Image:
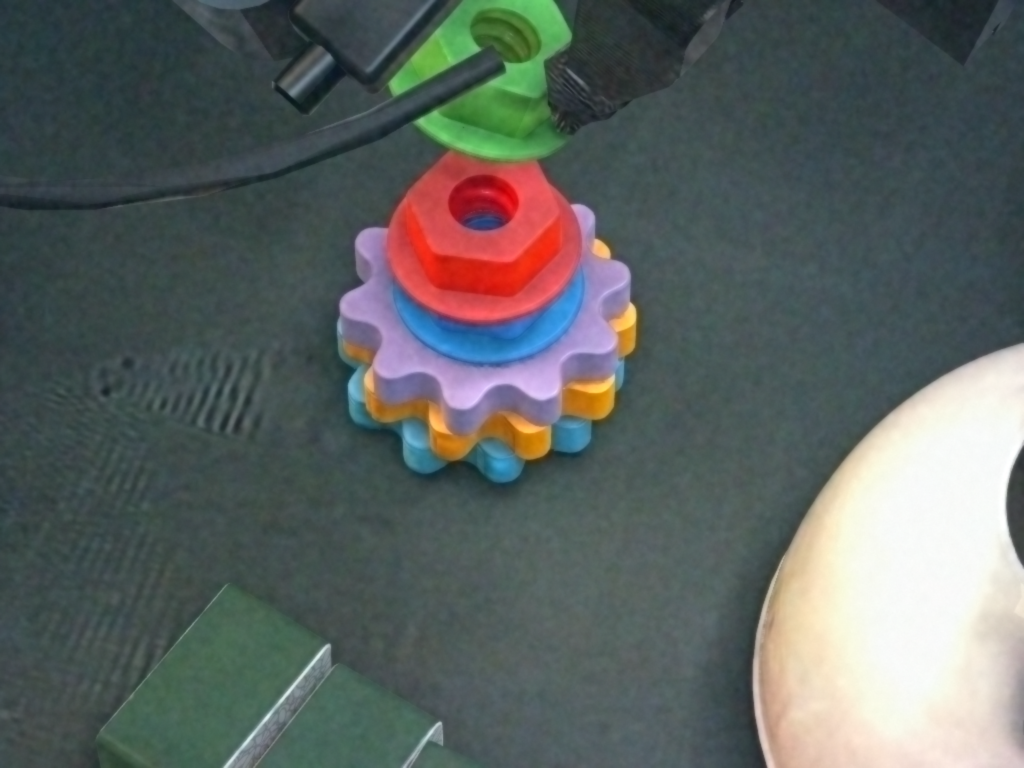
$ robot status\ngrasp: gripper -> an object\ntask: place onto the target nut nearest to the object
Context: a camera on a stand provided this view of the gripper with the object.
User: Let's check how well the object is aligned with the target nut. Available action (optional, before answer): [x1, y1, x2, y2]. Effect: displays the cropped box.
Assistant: [280, 0, 730, 450]
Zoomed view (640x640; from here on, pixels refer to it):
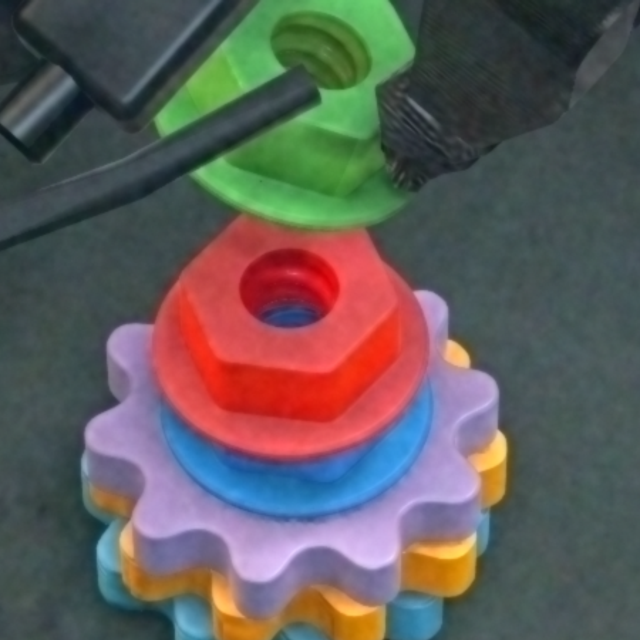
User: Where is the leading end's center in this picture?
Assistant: (288, 124)
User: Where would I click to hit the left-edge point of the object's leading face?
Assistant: (146, 94)
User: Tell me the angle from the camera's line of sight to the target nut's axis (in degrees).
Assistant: 38.0
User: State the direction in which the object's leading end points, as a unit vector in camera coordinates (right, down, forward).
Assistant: [-0.30, 0.60, 0.74]
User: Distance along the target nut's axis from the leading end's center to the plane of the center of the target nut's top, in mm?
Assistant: 30 mm
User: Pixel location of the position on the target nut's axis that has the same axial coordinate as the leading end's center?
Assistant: (289, 126)
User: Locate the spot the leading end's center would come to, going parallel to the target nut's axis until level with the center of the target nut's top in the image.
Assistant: (288, 284)
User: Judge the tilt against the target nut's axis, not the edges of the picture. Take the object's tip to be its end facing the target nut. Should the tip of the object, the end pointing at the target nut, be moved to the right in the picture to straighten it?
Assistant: Yes
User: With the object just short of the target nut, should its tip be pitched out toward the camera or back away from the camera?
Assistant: Back away from the camera
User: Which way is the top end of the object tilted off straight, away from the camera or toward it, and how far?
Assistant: Away from the camera, 3.7 degrees
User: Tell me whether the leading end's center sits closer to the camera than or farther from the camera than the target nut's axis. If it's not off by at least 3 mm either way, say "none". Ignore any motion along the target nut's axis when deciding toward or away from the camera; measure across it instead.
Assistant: none
